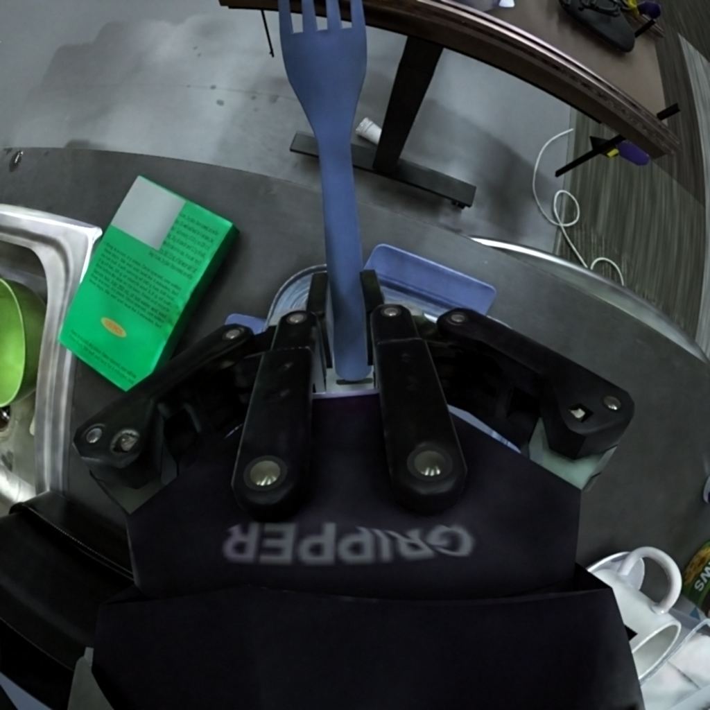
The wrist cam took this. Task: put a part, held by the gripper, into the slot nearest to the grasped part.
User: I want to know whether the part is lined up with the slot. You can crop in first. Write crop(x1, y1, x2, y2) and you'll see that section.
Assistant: crop(280, 260, 410, 390)
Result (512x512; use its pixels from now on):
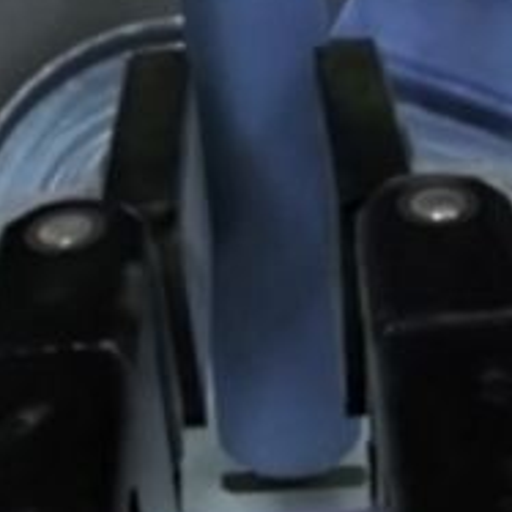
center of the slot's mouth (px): (294, 479)
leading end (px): (294, 472)
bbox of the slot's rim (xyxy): [220, 463, 368, 494]
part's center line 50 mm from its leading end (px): (258, 107)
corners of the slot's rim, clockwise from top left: (220, 472), (365, 463), (368, 486), (221, 494)
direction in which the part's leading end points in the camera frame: [0.07, 0.78, 0.62]
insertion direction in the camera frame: [0.02, 0.78, 0.63]
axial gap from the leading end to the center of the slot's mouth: 2.6 mm
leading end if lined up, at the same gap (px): (293, 463)
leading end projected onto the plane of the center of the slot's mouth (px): (294, 488)
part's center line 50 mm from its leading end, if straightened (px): (286, 110)
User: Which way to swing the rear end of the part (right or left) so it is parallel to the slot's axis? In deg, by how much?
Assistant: right, 3°
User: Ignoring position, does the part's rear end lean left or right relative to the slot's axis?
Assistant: left
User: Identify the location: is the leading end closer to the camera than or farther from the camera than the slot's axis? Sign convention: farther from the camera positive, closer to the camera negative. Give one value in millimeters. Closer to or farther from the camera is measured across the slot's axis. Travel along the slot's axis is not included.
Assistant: -1.6
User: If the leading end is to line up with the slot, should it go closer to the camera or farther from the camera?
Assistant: farther
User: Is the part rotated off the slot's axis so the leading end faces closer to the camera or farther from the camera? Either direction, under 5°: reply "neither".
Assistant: neither
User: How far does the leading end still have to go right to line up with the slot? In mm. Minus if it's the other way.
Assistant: 0.0
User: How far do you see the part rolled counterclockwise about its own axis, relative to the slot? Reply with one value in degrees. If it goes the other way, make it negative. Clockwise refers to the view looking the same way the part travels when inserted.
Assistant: -1
